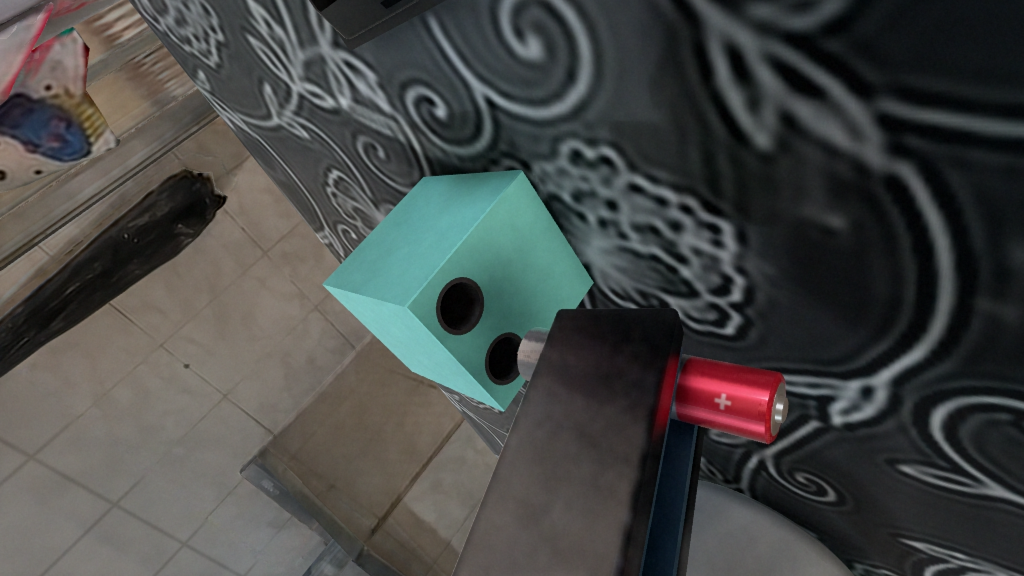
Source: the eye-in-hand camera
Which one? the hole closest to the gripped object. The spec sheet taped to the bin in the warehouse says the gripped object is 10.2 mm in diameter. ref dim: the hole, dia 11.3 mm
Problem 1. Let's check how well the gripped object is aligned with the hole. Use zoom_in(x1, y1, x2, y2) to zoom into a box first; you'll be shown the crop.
zoom_in(350, 170, 740, 560)
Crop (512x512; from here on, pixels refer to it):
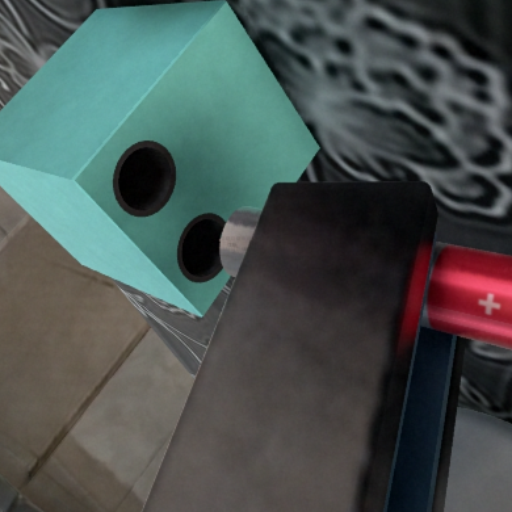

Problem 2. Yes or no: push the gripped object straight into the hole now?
No. Swing the gripped object's tail end 2.8 degrees toward the bottom of the picture and 11.2 degrees nearer to the camera, pivoting on its leading end. Shift the gripped object 5.7 mm toward the top of the picture and 1.9 mm further from the camera. Then slide it straight in.
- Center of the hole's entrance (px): (145, 179)
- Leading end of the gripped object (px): (237, 240)
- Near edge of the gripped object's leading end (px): (217, 235)
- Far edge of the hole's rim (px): (169, 185)
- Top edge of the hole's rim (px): (154, 147)
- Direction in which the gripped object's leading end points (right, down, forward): [-0.79, -0.11, 0.61]
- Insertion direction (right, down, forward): [-0.65, -0.11, 0.75]
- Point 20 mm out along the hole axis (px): (220, 196)

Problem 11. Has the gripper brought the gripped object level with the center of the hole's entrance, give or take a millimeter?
No
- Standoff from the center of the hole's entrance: 28.0 mm
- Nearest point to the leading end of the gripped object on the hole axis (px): (256, 205)
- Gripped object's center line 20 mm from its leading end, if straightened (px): (347, 273)
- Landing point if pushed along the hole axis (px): (128, 208)
